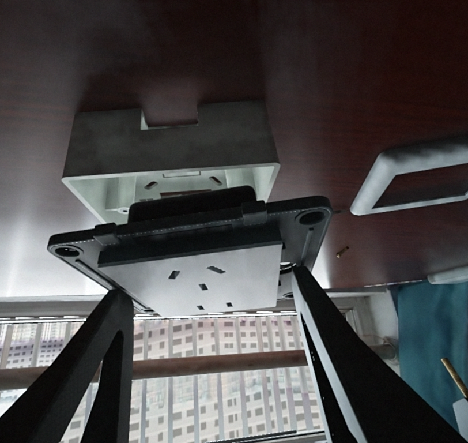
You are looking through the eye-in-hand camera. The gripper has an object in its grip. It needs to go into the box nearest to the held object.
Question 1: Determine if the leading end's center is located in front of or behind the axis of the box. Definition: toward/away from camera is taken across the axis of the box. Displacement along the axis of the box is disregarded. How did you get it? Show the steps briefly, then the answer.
Leading end at (202,227), box at (181,215)
Gap along the axis ≈ 17.8 mm
Pushed straight in, it lands at (200,191)
Its miss has a component of 23.3 px toward the viewer
Scale that way ≈ 0.9 px/mm
Offset = 23.3 / 0.9 = 25.9 mm
So: In front
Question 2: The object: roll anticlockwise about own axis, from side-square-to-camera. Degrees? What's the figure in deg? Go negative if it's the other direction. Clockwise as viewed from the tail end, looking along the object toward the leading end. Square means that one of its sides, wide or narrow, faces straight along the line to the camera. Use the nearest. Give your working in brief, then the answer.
Across its leading end, its midline runs from (152,234) to (254,220)
Square to the camera, that would run from (150,230) to (254,224)
So it's rolled about 9° anticlockwise
So: 9
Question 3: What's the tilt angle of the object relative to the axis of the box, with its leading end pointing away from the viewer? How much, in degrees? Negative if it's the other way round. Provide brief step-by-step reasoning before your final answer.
Leading end at (202,227)
20 mm back along its center line: (205,271)
If it were straight, that would be at (205,273)
The difference has a component of 1.8 px toward the viewer
At about 0.56 px/mm, that's 1.8 / 0.56 = 3.2 mm
Its tail end leans asin(3.2 / 20) = 9° that way, so its leading end points away from the viewer
So: 9
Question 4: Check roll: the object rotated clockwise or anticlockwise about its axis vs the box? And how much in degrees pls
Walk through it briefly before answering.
Across its leading end, its midline runs from (152,234) to (254,220)
Matched to the box, that would run from (150,230) to (254,224)
So it's rolled about 8° anticlockwise
So: Anticlockwise, 8°
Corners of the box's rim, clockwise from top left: (66,180), (275,165), (250,236), (126,244)
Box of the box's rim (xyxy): [66, 165, 275, 244]
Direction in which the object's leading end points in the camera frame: [-0.05, -0.85, 0.53]
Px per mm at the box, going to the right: 1.9
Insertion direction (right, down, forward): [-0.06, -0.92, 0.39]
